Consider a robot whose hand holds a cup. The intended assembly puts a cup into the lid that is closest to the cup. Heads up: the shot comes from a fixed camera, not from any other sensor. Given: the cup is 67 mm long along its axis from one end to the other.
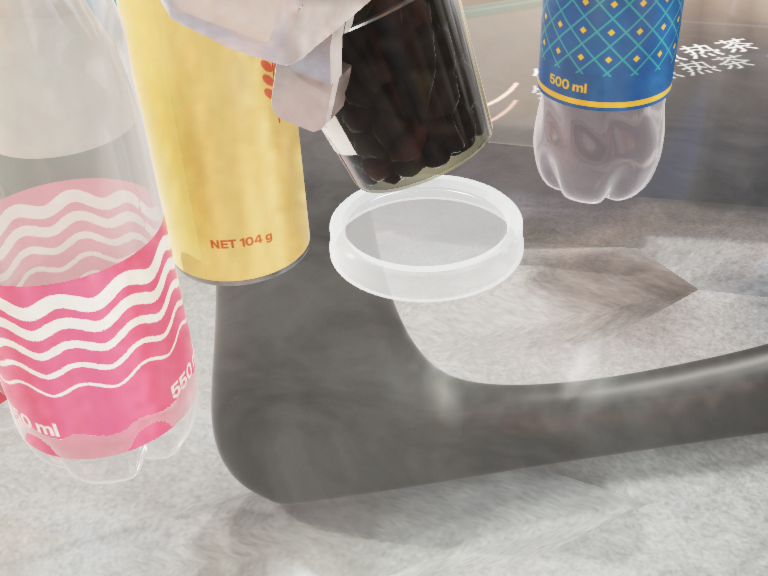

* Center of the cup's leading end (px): [424, 156]
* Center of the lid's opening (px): [425, 219]
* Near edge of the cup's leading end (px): [421, 184]
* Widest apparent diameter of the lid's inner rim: 167 px
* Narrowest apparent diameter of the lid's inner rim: 87 px
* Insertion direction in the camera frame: [0.04, 0.81, 0.58]
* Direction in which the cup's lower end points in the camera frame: [0.39, 0.82, 0.42]
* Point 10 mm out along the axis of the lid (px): [425, 194]
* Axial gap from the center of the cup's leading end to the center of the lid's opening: 23.3 mm
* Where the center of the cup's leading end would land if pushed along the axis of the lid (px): [425, 215]
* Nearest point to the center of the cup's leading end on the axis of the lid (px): [424, 160]

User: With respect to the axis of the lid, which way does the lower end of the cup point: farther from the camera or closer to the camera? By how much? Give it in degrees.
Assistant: 8° closer

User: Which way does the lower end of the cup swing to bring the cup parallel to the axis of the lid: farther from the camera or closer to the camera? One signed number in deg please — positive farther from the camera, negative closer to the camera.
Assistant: +8

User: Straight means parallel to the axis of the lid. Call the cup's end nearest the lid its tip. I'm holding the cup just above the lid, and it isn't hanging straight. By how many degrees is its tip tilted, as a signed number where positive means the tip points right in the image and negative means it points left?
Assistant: 21°

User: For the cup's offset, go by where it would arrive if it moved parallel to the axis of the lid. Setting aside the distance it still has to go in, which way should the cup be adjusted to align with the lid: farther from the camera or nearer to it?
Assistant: Nearer

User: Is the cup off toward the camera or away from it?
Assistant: away
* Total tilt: 22°
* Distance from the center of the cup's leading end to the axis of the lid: 2.8 mm
